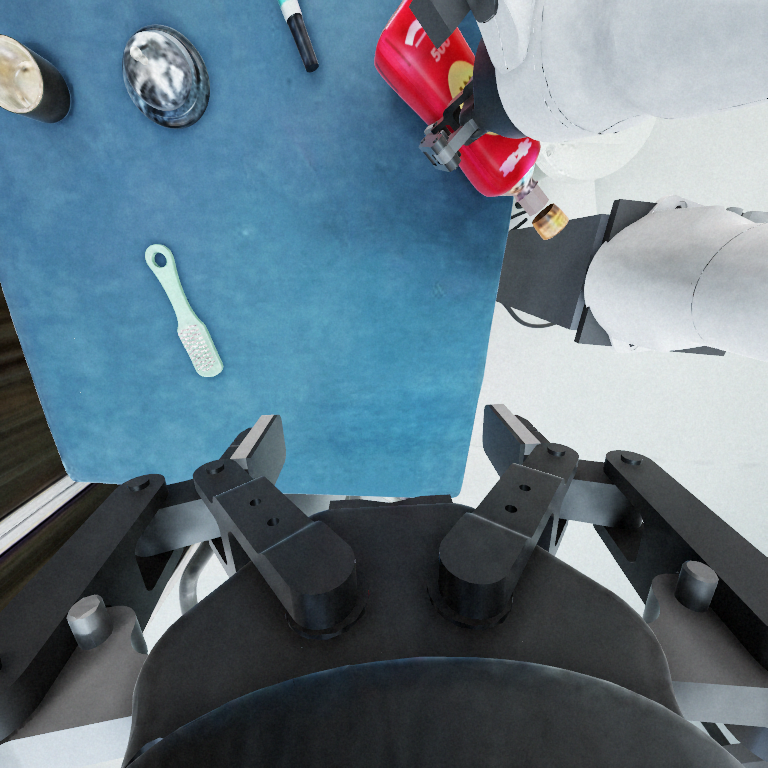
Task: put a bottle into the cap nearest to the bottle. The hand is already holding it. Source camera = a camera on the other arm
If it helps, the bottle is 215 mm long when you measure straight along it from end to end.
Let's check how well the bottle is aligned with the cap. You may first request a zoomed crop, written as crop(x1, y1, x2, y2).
crop(480, 140, 590, 250)
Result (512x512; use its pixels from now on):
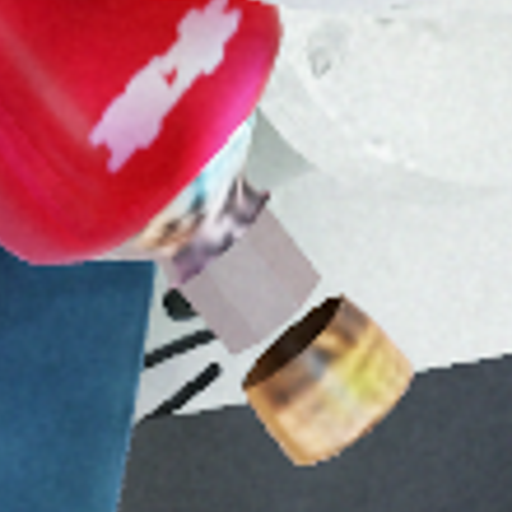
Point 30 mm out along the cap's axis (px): (211, 245)
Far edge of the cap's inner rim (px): (284, 332)
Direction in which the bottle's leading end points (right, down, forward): [0.73, 0.60, 0.32]

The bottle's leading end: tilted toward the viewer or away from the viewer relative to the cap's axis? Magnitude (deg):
4.1° away
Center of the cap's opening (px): (292, 342)

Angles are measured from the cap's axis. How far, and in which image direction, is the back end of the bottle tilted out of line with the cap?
1.6° to the right
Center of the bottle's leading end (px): (273, 313)
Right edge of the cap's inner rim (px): (342, 296)

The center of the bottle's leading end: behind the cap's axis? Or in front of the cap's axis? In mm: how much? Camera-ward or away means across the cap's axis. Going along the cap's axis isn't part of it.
Hard to tell from this view: probably between 8.0 mm in front and 12.0 mm behind. I'd look again from closer, or from another side.
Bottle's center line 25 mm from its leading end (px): (209, 230)
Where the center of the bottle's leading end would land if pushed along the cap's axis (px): (297, 341)
